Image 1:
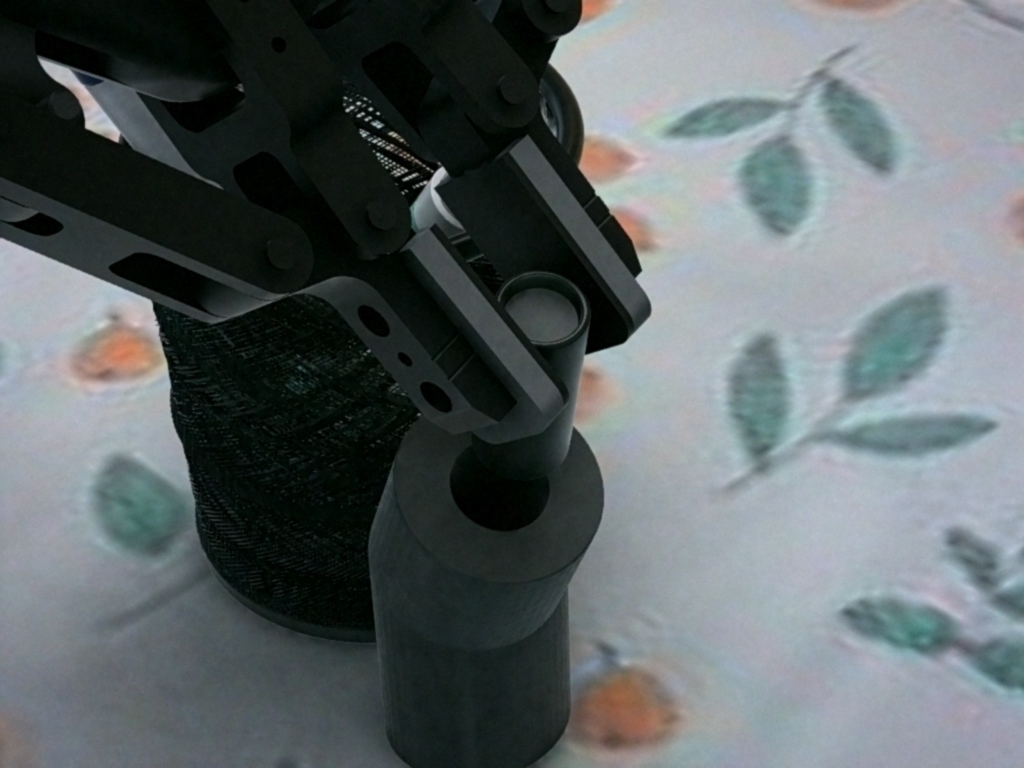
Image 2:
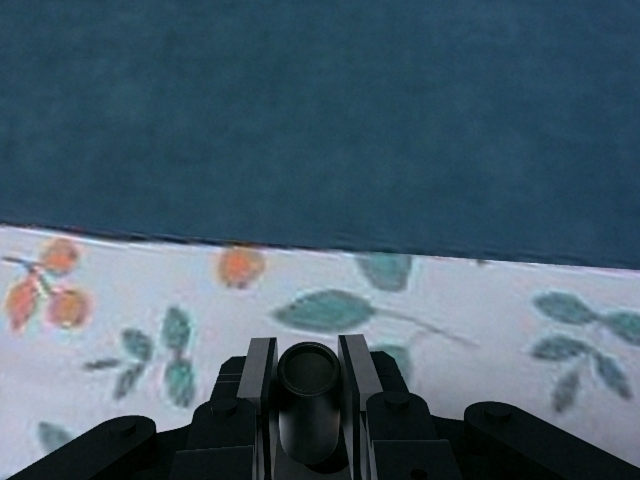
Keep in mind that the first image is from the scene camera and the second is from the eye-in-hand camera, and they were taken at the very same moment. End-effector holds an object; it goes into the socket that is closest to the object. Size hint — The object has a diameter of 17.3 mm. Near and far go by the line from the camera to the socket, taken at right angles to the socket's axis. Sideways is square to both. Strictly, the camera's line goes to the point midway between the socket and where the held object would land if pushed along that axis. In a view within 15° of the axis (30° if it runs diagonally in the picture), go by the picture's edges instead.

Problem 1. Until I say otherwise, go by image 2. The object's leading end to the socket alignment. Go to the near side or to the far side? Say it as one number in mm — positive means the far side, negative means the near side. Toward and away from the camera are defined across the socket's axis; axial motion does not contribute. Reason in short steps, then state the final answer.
Image 2: leading end at x=309, y=436, socket at x=325, y=446
Image 1: leading end at x=520, y=439, socket at x=499, y=484
Let g be the gap along the axis, d the offset away from image 2's camera, and s the offset to the right in image 2
s ≈ -5.2 mm
In image 2 it looks 2.6 mm out along the axis: 0.53 g + 0.85 d + 0.02 s = 2.6
In image 1 it looks 8.7 mm out along the axis: 0.47 g - 0.32 d - 0.83 s = 8.7
Solving: g = 8.1 mm, d = -1.8 mm
Final answer: 1.8
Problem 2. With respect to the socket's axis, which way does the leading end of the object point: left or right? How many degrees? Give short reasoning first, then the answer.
Leading end at x=309, y=436
30 mm back along its center line: x=309, y=386
If it were straight, that would be at x=310, y=372
The difference has a component of 0.8 px left
At about 3.78 px/mm, that's 0.8 / 3.78 = 0.2 mm
Its back end leans asin(0.2 / 30) = 0° that way
Final answer: 0°
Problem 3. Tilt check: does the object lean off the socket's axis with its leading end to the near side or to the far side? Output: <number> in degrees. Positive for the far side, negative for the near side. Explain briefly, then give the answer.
If it were straight, the object would be seen about 33° from end-on
It's seen about 24° from end-on
Its back end leans 33 - 24 = 9° to the near side, so its leading end points to the far side
Final answer: 9
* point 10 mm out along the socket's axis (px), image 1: x=510, y=459
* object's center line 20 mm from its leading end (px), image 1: x=530, y=375
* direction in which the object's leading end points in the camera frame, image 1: [-0.09, 0.56, 0.82]
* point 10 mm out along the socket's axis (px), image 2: x=326, y=427
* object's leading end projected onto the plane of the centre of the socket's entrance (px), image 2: x=309, y=451
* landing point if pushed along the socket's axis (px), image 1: x=511, y=459
